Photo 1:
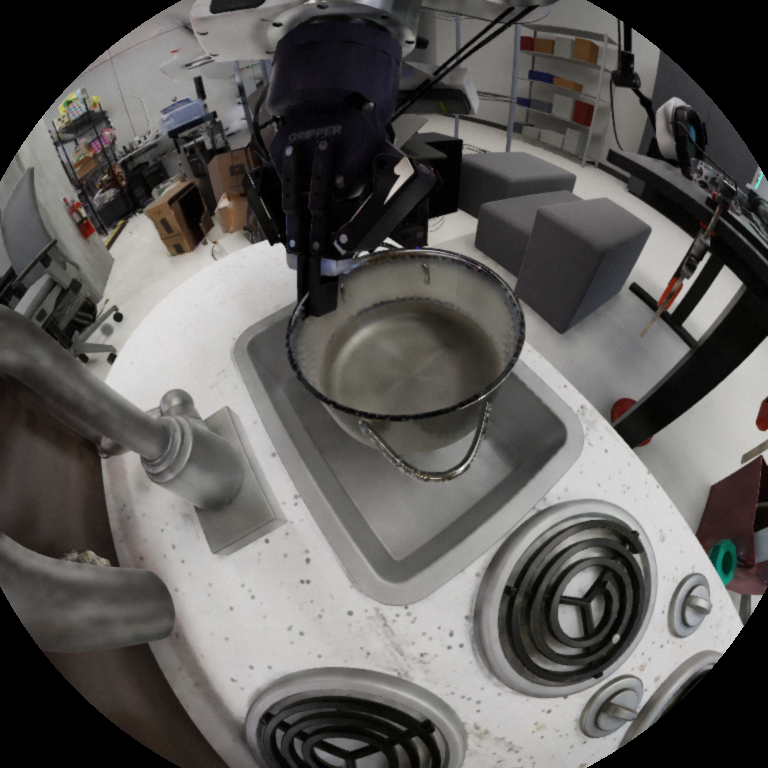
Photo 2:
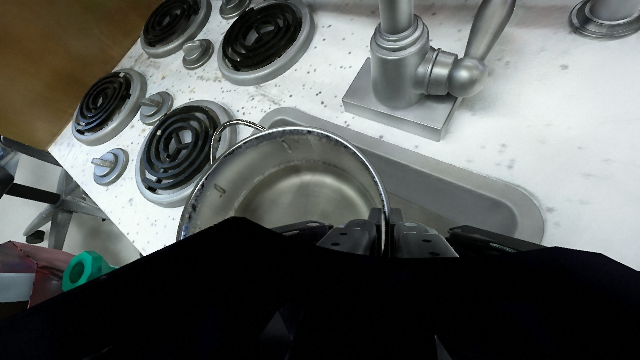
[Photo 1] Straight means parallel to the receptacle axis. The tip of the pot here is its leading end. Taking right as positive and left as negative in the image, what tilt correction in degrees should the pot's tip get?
-5°

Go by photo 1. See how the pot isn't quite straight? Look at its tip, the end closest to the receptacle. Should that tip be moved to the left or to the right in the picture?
Left

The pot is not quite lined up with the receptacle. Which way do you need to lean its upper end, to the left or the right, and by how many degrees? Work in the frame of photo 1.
To the right, 5°

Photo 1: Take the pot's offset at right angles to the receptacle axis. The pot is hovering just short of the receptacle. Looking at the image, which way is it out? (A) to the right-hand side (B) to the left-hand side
A

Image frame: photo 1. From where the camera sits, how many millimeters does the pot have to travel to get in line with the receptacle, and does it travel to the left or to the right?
14.3 mm, to the left
